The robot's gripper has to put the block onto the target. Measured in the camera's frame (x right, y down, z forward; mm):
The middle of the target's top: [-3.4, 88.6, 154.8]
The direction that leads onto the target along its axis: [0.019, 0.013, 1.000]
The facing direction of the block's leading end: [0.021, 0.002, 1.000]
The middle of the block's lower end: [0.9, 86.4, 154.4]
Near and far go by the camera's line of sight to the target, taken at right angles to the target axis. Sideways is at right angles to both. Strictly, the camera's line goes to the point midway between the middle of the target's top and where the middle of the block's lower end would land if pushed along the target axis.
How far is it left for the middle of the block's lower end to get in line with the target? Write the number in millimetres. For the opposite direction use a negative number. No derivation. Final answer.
+4
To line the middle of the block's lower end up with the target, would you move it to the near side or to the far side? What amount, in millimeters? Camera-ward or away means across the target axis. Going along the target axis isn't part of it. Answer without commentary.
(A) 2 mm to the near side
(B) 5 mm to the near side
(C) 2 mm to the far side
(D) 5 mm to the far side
C
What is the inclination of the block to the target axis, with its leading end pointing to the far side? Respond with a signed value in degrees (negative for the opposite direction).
-1
